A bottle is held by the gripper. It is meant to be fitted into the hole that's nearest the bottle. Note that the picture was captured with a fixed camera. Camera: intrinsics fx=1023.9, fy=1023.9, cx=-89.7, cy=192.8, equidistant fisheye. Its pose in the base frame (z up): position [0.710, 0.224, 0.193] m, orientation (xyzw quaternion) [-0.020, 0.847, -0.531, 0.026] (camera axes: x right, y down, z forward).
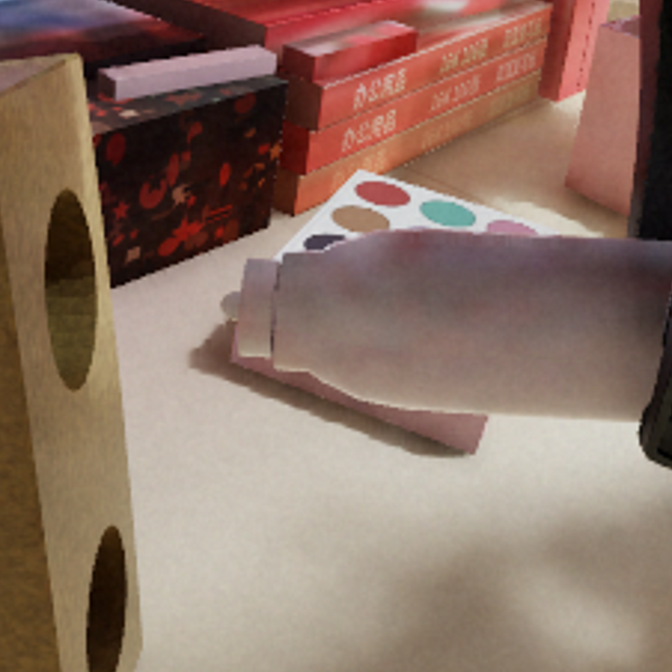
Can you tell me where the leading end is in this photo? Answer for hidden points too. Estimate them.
x=221, y=304
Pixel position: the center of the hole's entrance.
x=73, y=289
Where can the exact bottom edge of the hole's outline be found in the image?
x=76, y=391
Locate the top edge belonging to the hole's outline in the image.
x=69, y=188
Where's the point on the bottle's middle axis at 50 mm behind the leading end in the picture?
x=595, y=329
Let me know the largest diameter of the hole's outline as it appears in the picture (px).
202 px
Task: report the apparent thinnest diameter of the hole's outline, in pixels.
52 px
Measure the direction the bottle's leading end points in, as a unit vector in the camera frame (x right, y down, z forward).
[-0.90, -0.05, 0.43]
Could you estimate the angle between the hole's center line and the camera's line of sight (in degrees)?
75°
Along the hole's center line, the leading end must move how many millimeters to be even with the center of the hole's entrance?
19.8 mm
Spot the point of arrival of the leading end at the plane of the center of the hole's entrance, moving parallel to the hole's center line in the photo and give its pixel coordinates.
x=75, y=310
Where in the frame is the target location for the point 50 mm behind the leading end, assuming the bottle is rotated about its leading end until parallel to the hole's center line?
x=593, y=280
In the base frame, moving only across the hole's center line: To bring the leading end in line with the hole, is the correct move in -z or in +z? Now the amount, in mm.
+z, 2.9 mm
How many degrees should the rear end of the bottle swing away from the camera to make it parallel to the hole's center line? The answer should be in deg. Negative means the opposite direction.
+1
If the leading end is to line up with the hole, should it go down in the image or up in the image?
Up
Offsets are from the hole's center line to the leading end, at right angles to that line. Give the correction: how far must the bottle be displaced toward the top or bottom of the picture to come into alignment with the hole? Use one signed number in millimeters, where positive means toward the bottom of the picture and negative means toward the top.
-2.9 mm
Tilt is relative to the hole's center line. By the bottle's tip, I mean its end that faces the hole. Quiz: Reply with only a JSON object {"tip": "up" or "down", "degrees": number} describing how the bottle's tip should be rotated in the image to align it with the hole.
{"tip": "down", "degrees": 7}
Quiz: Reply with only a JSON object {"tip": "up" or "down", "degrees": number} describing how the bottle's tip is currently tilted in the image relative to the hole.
{"tip": "up", "degrees": 7}
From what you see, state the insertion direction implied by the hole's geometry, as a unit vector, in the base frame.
[0.94, -0.27, -0.22]
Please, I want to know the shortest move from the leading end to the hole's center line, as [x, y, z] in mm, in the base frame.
[0.5, -0.7, 2.9]
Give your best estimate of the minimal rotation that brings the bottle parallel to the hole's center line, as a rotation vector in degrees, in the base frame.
[2, 5, 5]
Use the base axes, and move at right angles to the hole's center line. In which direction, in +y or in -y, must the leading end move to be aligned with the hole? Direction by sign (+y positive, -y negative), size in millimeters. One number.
-0.7
